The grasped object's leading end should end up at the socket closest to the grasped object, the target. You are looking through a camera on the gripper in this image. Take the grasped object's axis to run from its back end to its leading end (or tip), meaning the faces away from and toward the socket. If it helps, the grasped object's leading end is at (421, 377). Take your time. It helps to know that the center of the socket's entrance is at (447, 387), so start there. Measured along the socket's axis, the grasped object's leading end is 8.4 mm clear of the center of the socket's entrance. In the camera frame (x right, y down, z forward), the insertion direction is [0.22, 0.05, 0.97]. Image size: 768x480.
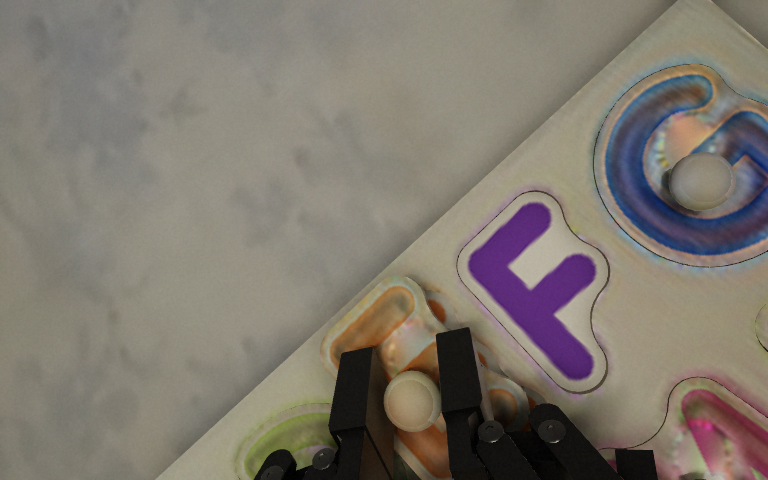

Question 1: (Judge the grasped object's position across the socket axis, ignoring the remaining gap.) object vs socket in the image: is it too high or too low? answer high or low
high
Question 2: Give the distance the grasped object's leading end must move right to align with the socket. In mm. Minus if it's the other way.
5
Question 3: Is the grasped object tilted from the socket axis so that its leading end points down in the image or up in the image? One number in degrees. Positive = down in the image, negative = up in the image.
3
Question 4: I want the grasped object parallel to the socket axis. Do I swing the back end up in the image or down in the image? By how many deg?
down, 3 degrees
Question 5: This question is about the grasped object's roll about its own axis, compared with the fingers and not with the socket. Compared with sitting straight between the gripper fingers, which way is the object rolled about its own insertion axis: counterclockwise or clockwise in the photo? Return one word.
counterclockwise
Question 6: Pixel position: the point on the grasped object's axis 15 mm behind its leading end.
(410, 387)
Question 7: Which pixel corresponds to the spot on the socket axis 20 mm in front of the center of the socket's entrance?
(437, 408)
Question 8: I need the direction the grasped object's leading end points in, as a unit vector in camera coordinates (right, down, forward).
[0.22, 0.11, 0.97]
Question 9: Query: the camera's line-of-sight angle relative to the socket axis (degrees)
14 degrees
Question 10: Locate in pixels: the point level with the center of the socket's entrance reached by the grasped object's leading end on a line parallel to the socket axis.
(426, 370)
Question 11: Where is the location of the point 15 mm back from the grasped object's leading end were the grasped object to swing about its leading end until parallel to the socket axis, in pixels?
(410, 391)
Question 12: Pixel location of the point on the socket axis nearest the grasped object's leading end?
(443, 395)
